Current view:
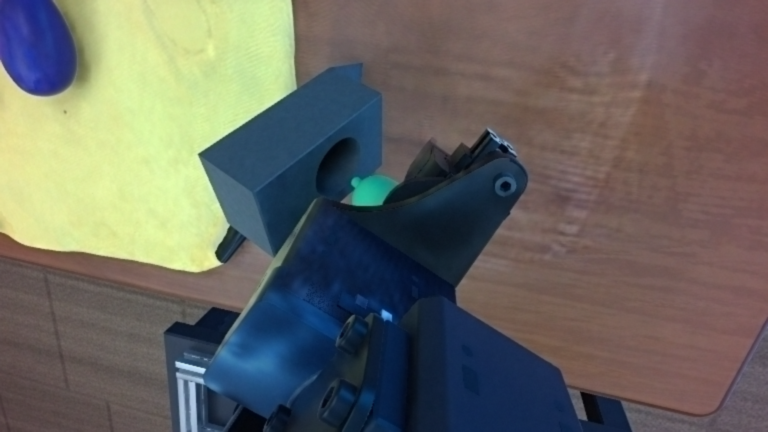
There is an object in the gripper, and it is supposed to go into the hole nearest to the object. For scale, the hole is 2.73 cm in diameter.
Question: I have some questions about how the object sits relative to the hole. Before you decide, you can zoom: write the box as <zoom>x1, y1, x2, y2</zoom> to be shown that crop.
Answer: <zoom>270, 100, 420, 250</zoom>
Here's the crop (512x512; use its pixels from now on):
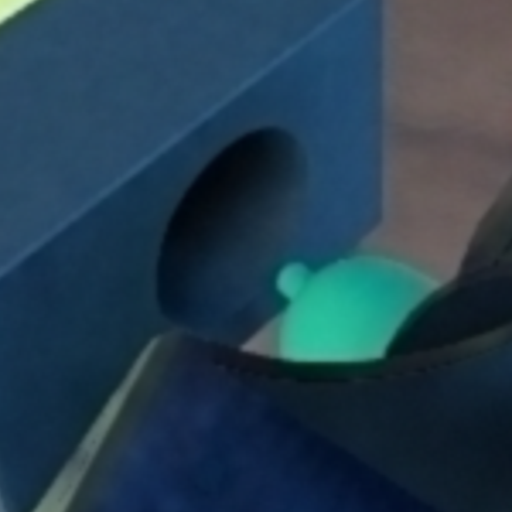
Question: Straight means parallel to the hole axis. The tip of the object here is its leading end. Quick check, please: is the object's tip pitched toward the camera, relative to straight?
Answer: No
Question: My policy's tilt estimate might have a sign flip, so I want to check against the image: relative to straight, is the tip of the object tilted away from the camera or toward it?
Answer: The tip is tilted away from the camera.
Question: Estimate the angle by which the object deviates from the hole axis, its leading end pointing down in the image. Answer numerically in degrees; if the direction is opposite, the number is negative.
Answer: -8
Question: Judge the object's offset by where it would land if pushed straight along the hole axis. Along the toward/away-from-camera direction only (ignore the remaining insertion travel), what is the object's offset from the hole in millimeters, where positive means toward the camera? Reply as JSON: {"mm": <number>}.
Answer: {"mm": -11.3}
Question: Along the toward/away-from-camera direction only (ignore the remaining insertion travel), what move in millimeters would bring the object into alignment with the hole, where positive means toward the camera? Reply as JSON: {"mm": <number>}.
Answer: {"mm": 11.3}
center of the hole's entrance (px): [235, 231]
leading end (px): [287, 274]
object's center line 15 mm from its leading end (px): [362, 339]
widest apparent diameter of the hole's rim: 226 px
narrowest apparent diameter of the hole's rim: 117 px
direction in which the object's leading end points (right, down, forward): [-0.64, -0.57, 0.51]
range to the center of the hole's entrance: 18.6 cm
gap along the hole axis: 3.2 mm
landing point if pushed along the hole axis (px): [269, 262]
